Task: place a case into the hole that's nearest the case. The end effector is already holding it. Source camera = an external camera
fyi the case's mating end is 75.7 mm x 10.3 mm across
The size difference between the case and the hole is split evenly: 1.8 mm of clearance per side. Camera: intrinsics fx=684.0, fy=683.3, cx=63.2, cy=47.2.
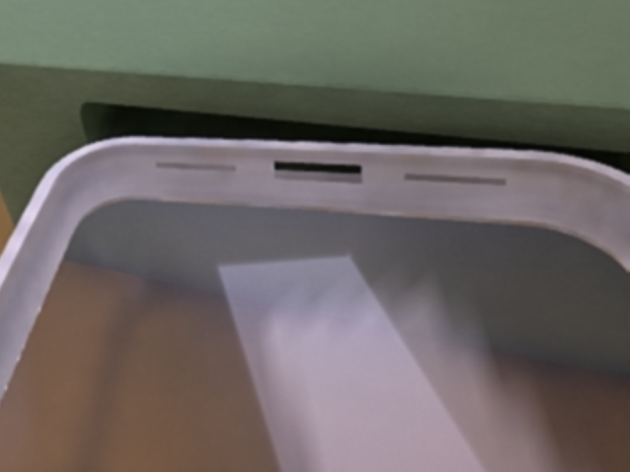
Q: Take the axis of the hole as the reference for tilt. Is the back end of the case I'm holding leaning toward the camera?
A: Yes.
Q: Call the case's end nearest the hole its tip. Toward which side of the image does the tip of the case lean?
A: Left
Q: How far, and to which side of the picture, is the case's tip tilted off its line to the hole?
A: 5° to the left
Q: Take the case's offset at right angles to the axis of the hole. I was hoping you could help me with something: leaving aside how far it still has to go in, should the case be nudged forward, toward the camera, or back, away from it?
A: back
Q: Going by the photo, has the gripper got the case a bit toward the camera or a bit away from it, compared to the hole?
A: A bit toward the camera, 4.9 mm.
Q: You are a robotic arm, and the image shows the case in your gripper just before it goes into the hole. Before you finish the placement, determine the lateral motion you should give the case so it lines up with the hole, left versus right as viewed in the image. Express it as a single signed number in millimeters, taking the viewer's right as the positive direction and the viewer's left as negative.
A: +0.9 mm
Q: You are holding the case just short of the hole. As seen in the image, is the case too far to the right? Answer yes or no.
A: No
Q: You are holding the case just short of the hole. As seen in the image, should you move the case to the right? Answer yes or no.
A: Yes
